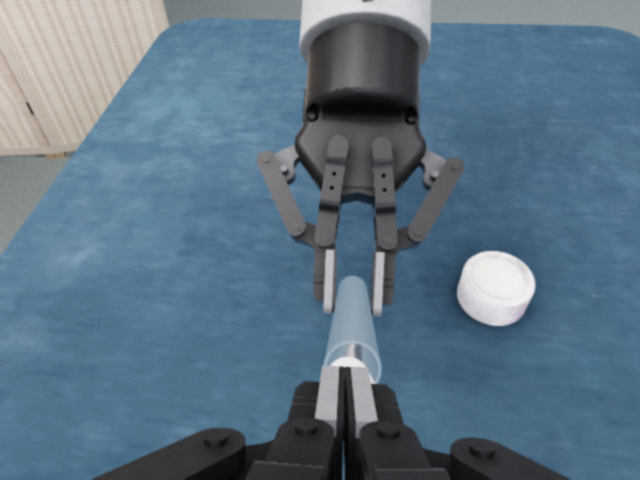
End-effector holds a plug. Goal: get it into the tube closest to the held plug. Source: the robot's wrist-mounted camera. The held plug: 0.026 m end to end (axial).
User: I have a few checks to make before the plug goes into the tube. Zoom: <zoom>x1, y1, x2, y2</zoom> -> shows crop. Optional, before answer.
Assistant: <zoom>290, 310, 410, 430</zoom>
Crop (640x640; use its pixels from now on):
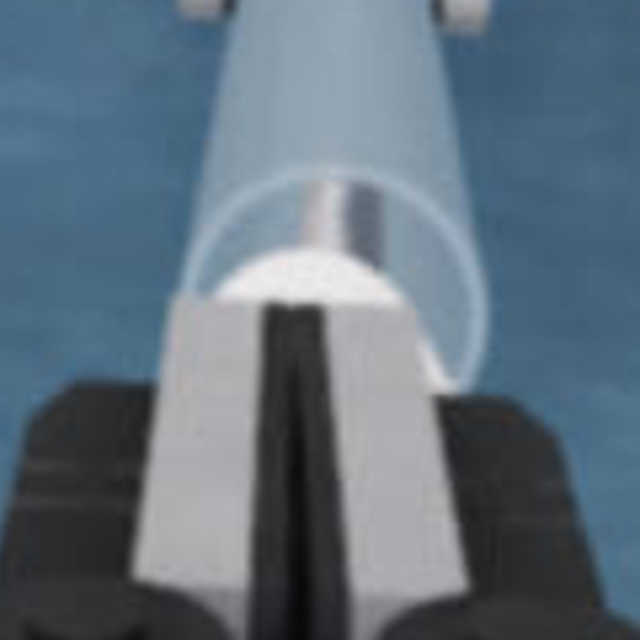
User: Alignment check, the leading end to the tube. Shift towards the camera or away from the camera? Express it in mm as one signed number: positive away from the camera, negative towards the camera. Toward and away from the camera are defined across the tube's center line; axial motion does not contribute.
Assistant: -1.6
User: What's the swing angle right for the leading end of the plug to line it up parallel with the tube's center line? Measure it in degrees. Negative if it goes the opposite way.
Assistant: 0
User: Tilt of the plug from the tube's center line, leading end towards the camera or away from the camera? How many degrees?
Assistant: 1° away
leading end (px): (307, 359)
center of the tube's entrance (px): (332, 317)
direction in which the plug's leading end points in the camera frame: [0.06, -0.03, 1.00]
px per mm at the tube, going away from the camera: 14.5
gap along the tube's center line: 4.1 mm
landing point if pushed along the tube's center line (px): (308, 340)
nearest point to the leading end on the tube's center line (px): (333, 336)
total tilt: 1°
